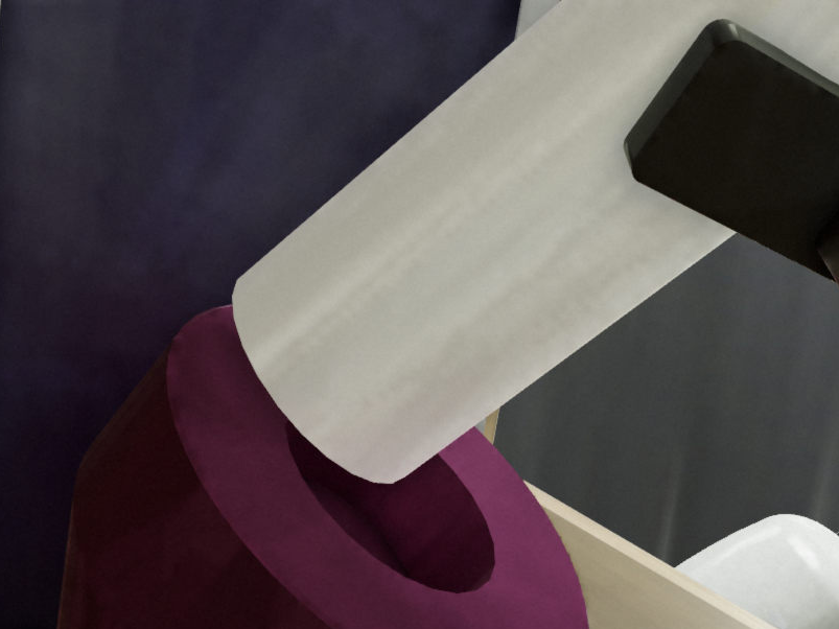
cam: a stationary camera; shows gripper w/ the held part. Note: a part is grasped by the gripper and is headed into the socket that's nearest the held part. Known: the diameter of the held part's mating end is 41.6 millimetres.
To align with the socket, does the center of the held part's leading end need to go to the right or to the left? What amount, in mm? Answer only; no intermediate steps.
20.3 mm right

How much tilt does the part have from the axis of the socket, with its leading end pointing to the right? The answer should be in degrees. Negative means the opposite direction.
-10

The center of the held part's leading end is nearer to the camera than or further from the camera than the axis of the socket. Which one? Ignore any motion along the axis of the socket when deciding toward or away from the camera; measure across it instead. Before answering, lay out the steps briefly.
Leading end at (324, 375), socket at (393, 487)
Gap along the axis ≈ 6.3 mm
Pushed straight in, it lands at (301, 402)
Its miss has a component of 3.0 px further from the camera
Scale that way ≈ 2.81 px/mm
Offset = 3.0 / 2.81 = 1.1 mm
=> further

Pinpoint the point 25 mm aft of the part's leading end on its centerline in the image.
(440, 283)

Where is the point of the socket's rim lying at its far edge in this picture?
(426, 441)

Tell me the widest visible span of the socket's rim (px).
266

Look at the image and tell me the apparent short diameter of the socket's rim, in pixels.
121

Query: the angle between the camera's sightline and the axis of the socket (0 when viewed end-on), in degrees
63

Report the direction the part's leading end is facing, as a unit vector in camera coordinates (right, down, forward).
[-0.74, 0.56, 0.37]
